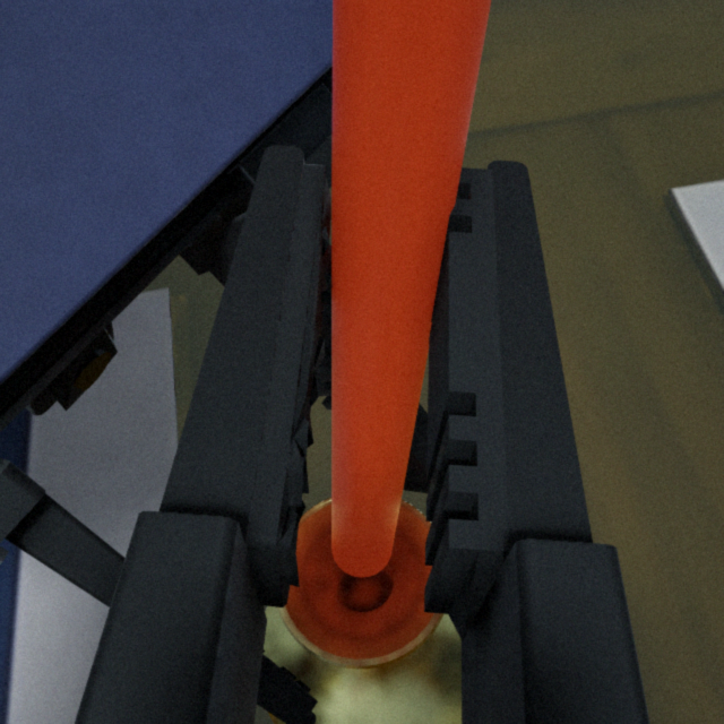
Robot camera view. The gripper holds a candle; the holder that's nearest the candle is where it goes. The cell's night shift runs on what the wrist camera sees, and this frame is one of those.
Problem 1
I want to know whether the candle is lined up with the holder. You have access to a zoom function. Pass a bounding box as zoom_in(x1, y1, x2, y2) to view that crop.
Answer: zoom_in(260, 404, 580, 724)
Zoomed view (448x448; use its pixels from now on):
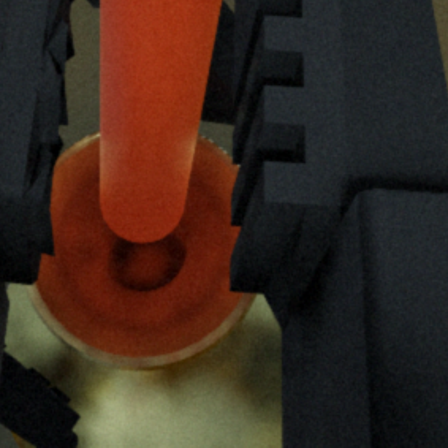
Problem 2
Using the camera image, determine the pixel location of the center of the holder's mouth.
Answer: (141, 236)
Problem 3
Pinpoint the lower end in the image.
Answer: (141, 203)
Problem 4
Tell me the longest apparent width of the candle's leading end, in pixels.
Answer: 84 px
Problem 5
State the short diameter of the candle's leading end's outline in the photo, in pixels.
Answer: 81 px
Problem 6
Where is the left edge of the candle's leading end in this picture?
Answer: (100, 211)
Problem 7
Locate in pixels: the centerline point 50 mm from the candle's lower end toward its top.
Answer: (157, 29)
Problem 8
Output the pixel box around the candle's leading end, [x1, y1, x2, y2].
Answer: [100, 163, 183, 245]
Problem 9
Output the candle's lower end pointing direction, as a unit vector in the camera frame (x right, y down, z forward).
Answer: [-0.03, 0.55, 0.83]
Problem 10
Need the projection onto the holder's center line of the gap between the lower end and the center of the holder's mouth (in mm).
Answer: 4.8 mm
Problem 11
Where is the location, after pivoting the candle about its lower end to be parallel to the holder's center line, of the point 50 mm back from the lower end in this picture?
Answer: (108, 39)
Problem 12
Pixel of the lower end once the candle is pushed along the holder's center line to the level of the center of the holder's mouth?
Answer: (144, 214)
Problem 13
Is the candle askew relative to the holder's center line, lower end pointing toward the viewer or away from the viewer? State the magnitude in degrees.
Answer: 0.0 deg
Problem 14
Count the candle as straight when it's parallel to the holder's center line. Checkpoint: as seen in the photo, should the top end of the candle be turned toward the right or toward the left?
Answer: left
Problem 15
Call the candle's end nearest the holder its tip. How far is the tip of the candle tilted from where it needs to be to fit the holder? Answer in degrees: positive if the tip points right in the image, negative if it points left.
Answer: -5.7°
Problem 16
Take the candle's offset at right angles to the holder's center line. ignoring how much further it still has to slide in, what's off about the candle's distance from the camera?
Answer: it's too far
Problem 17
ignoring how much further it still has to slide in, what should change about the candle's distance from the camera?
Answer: make it closer
